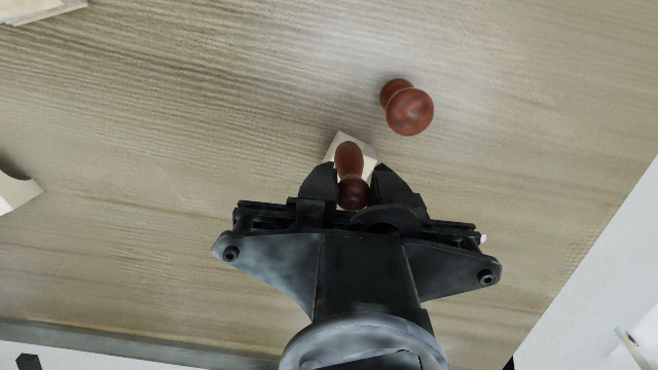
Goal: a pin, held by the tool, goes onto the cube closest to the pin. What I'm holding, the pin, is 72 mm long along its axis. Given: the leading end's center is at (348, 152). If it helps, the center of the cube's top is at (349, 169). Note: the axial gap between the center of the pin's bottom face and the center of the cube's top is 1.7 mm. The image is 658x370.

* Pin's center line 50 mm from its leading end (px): (351, 182)
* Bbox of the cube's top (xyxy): [321, 143, 378, 193]
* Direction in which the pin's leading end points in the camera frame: [0.02, -0.42, 0.91]
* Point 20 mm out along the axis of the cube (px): (351, 182)
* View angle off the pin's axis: 19°
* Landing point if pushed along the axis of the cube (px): (347, 151)
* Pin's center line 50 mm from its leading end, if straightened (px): (351, 186)

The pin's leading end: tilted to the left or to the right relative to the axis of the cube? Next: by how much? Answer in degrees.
0°

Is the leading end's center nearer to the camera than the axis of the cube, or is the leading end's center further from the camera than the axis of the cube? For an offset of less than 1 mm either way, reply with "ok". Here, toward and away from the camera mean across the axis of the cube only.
Nearer

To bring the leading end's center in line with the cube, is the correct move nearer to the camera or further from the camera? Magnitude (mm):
Further, 14 mm

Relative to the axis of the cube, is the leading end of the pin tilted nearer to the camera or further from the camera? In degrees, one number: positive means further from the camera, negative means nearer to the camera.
3

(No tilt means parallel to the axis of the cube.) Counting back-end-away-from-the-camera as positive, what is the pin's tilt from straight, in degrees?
-3 degrees
